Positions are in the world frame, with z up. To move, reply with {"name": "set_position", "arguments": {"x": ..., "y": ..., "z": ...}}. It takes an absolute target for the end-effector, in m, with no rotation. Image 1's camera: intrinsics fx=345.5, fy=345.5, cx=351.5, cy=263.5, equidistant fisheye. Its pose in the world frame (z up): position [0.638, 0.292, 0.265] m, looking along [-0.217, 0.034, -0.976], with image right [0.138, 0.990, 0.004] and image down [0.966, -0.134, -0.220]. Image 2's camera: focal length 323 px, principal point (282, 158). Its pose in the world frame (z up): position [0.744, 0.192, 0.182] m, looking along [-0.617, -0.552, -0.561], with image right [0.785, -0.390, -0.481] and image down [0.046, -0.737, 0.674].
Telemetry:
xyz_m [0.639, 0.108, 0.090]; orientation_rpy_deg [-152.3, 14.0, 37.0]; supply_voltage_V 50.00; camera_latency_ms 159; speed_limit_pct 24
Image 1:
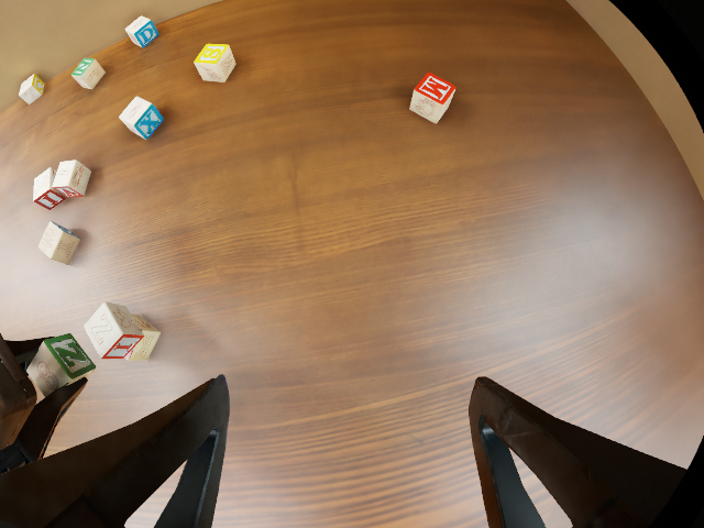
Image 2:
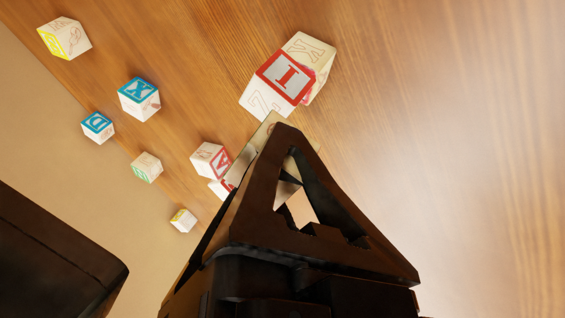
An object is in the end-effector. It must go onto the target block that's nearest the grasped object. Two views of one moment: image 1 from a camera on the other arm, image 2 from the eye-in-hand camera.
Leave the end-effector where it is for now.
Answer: {"name": "set_position", "arguments": {"x": 0.639, "y": 0.108, "z": 0.090}}
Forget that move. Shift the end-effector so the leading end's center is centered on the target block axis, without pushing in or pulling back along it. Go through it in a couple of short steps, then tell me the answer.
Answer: Now at [0.639, 0.108, 0.090]
Move by [-0.023, 0.010, 0.000]
x: 0.639 - 0.023 = 0.616
y: 0.108 + 0.010 = 0.118
z: 0.090 + 0.000 = 0.090
=> {"name": "set_position", "arguments": {"x": 0.616, "y": 0.118, "z": 0.090}}
